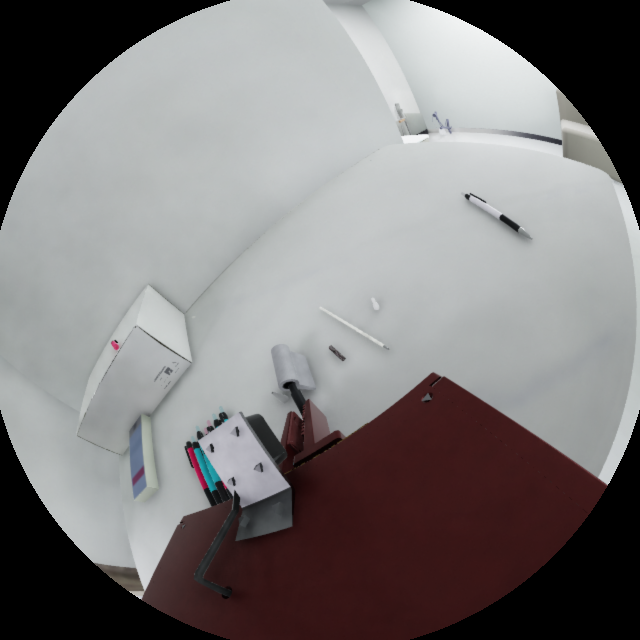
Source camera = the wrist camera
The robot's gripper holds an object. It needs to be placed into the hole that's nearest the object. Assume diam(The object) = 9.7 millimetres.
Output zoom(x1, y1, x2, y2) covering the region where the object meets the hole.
zoom(240, 350, 340, 450)
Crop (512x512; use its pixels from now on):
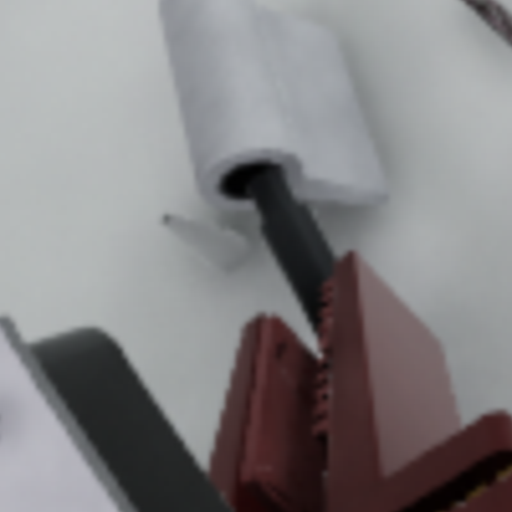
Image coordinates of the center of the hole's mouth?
x=251, y=180
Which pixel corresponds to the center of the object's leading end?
x=265, y=182
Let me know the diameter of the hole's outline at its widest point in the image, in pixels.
59 px
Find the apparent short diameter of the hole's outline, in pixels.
32 px
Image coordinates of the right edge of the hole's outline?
x=280, y=173
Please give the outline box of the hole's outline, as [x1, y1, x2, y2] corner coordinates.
[222, 163, 280, 197]
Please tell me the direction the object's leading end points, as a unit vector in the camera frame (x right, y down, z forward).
[-0.47, -0.57, 0.67]
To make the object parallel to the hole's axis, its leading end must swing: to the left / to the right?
right
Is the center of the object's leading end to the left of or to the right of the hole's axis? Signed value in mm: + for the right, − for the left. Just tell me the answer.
2
